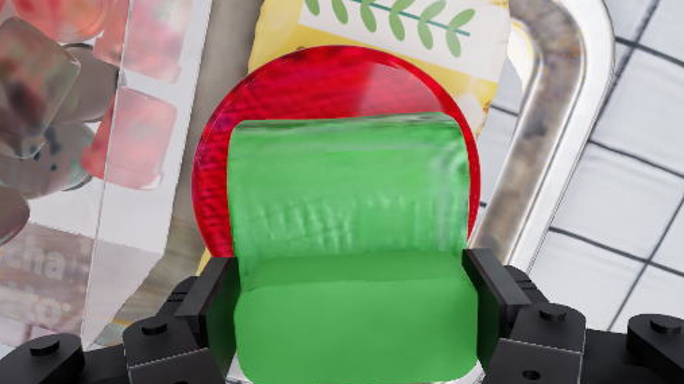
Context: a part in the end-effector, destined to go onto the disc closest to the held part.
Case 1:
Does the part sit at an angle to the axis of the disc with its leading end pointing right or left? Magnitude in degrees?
Left, 1°
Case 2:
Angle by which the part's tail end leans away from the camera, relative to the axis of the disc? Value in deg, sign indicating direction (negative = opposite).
-2
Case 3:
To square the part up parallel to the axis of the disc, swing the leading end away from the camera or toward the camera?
Toward
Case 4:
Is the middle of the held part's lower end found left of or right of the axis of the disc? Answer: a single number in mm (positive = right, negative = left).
+2
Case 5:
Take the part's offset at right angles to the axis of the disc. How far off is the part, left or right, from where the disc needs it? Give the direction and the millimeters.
2 mm right
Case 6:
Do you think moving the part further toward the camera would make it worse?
No
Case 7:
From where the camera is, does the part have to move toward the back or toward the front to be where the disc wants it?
front
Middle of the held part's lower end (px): (345, 211)
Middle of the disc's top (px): (338, 196)
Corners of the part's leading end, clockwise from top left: (239, 119), (443, 110), (442, 295), (256, 304)
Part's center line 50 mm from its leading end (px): (348, 269)
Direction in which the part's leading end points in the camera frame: [-0.01, -0.26, 0.97]
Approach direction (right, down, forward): [0.00, -0.29, 0.96]
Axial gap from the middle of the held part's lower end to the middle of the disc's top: 3 mm
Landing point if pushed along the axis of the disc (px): (345, 209)
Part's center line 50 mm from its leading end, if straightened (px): (346, 275)
